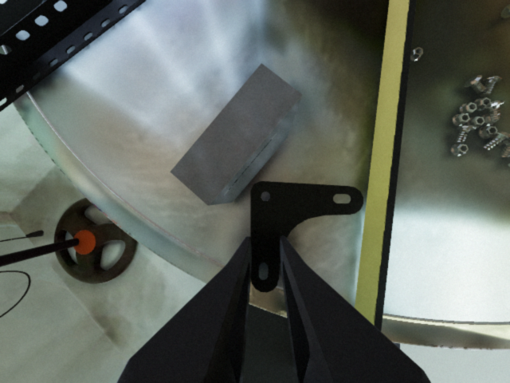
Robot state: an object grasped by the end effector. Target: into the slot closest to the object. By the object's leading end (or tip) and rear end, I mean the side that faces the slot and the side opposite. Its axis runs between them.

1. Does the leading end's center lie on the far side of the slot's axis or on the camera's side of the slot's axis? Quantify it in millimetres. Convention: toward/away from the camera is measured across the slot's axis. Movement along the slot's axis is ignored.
Hard to tell from this view: somewhere between 8 mm to the camera's side and 6 mm to the far side. A closer look or another angle would help.

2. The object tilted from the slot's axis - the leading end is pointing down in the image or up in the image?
up

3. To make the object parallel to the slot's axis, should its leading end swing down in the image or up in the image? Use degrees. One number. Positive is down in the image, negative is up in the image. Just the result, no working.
+6

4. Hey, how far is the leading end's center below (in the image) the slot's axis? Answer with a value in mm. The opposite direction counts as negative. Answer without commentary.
+9

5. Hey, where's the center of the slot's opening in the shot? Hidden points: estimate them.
(250, 164)

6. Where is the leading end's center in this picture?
(254, 184)

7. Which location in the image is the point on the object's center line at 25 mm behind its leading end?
(279, 211)

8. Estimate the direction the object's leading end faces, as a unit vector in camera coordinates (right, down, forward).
[-0.68, -0.73, 0.05]

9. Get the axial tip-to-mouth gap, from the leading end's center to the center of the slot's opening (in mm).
11

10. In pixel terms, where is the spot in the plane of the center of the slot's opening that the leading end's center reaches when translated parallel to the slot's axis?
(242, 173)

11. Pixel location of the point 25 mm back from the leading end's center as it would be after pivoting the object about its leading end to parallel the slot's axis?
(282, 208)
